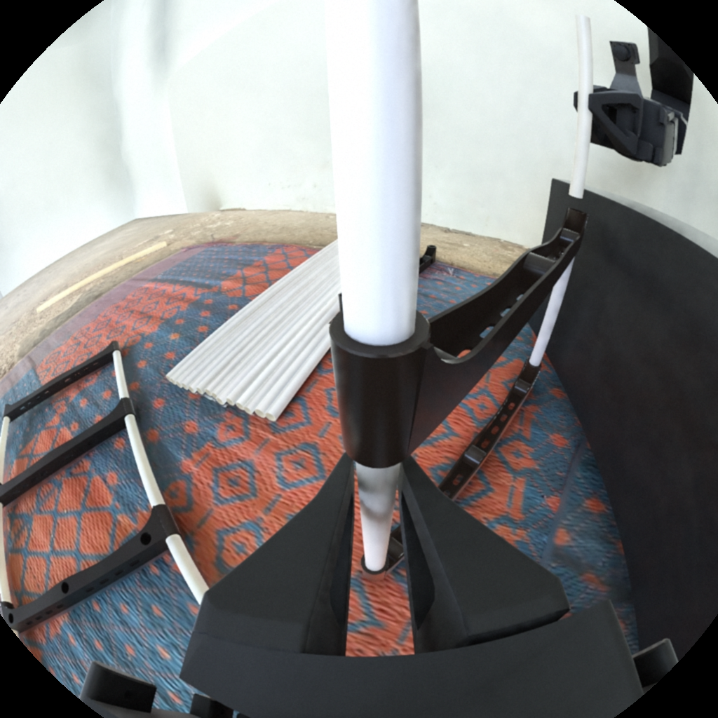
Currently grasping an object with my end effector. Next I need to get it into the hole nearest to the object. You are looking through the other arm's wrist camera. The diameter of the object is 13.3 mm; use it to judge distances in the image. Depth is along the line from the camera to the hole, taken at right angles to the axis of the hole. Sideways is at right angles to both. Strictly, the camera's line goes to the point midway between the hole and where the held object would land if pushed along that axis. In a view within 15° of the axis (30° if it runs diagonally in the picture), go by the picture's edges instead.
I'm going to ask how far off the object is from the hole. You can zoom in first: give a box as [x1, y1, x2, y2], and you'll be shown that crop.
[520, 150, 620, 250]
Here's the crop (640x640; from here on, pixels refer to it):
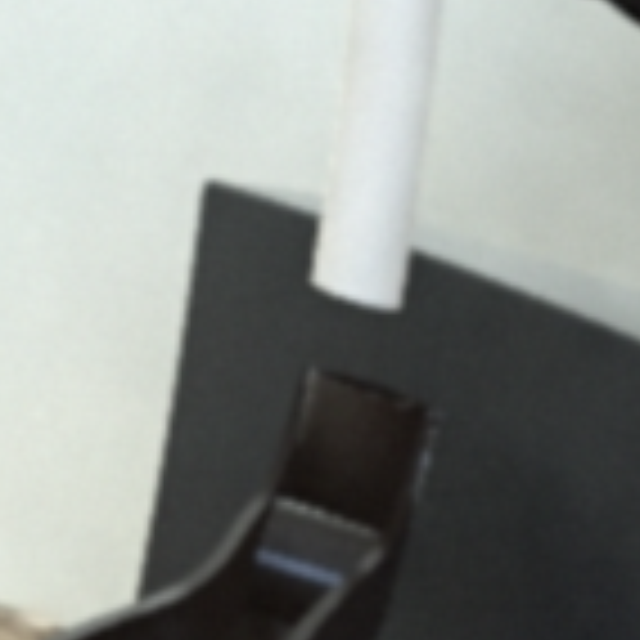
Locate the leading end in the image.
(356, 293)
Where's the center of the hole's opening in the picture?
(370, 388)
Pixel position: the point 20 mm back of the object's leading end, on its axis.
(376, 164)
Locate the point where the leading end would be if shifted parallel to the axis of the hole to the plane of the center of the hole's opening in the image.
(340, 382)
